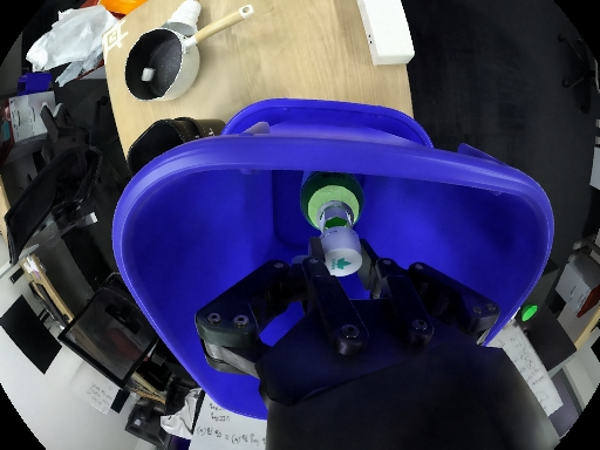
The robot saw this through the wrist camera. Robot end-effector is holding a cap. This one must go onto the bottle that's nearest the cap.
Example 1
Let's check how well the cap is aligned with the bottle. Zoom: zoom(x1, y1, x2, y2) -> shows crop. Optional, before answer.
zoom(260, 200, 380, 320)
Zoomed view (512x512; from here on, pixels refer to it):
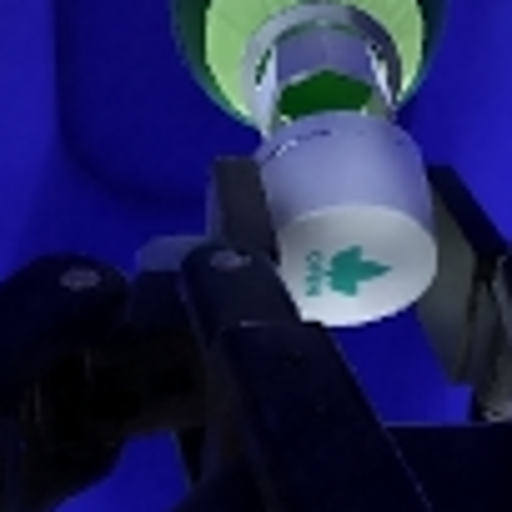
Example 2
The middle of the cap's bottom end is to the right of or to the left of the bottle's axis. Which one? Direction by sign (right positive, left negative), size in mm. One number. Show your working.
Leading end at x=335, y=175, bottle at x=327, y=125
Gap along the axis ≈ 13.6 mm
Pushed straight on, it lands at x=329, y=136
Its miss has a component of 0.3 px right
Scale that way ≈ 5.56 px/mm
Offset = 0.3 / 5.56 = 0.1 mm
Answer: 0.1
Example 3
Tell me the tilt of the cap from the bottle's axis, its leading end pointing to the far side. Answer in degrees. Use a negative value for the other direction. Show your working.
Leading end at x=335, y=175
20 mm back along its center line: x=346, y=268
If it were straight, that would be at x=344, y=243
The difference has a component of 27.5 px to the far side
At about 5.27 px/mm, that's 27.5 / 5.27 = 5.2 mm
Its tail end leans asin(5.2 / 20) = 15° that way, so its leading end points to the near side
Answer: -15
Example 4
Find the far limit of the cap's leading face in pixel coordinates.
x=342, y=232
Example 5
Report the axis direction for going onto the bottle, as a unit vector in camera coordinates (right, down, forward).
[0.07, -0.46, 0.89]
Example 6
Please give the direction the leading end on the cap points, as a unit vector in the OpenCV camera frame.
[0.02, -0.67, 0.74]
